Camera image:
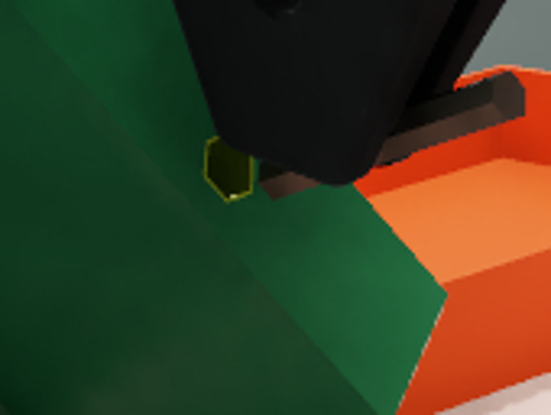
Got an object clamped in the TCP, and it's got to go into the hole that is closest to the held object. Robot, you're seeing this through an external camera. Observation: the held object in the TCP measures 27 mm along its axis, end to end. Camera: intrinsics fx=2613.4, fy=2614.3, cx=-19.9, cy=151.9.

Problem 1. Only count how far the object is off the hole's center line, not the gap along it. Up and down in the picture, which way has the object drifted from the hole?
Down
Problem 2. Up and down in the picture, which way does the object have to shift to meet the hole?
Up
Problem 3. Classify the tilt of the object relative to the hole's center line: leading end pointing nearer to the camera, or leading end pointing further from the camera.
further
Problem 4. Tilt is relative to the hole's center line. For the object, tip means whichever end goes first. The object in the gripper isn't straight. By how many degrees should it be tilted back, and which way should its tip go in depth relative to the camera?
2°, tip toward the camera
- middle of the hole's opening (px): (229, 166)
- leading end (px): (274, 177)
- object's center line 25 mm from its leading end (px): (491, 103)
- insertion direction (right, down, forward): [-0.64, 0.26, 0.72]
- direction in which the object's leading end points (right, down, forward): [-0.62, 0.25, 0.74]
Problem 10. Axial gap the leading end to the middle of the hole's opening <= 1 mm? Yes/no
no
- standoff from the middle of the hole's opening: 4.7 mm
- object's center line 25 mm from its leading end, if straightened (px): (496, 100)
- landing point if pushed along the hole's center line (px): (237, 190)
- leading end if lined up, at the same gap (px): (267, 153)
